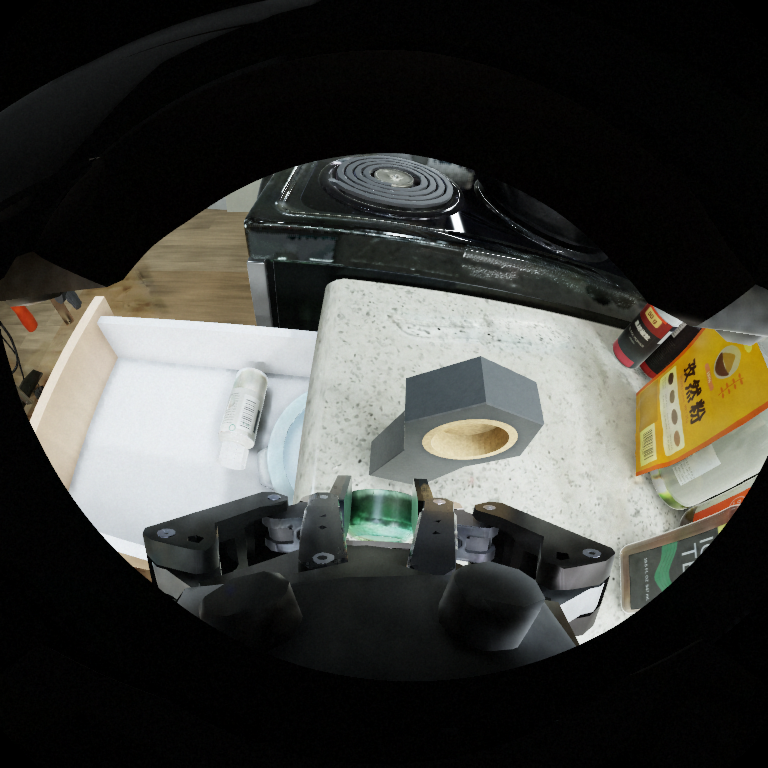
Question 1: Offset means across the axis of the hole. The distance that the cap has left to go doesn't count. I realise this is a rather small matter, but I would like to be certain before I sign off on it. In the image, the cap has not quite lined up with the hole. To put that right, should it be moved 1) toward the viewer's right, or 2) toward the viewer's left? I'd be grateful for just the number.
1

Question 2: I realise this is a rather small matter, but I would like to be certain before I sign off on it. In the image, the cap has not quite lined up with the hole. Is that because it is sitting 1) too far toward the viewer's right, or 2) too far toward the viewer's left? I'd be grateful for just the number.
2

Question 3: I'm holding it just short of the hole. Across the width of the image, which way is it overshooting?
To the left.

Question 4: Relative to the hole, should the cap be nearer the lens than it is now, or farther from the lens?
Nearer
